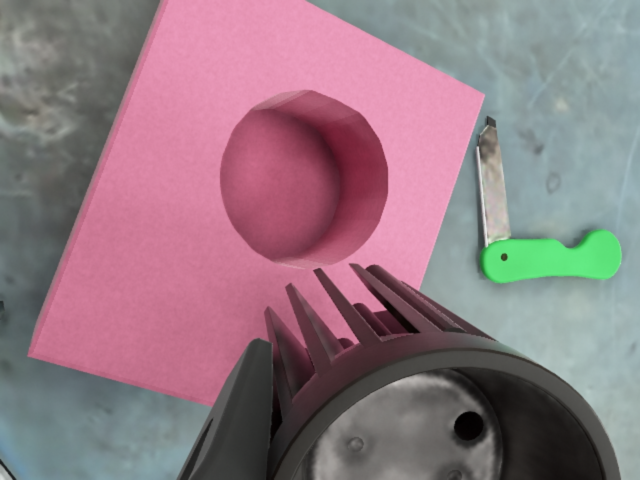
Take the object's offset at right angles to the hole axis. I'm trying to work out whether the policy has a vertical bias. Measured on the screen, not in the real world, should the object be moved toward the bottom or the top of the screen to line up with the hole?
Top
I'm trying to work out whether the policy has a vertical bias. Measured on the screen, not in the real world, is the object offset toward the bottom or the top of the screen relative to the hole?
Bottom
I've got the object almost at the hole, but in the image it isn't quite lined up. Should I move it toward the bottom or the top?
top
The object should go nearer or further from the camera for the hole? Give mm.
Nearer, 9.9 mm.
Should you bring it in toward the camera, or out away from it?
In toward the camera
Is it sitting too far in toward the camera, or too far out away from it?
Too far out away from it
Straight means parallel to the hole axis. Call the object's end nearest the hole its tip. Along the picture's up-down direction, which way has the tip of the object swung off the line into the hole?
Upward
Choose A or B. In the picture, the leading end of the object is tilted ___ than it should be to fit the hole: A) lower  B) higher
B
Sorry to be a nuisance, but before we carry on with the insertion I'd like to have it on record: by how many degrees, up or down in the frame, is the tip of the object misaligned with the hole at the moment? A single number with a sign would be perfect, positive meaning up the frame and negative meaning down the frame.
+9°
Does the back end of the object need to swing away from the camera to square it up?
Yes
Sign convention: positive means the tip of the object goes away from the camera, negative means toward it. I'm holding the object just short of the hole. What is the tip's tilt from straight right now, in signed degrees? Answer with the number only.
10
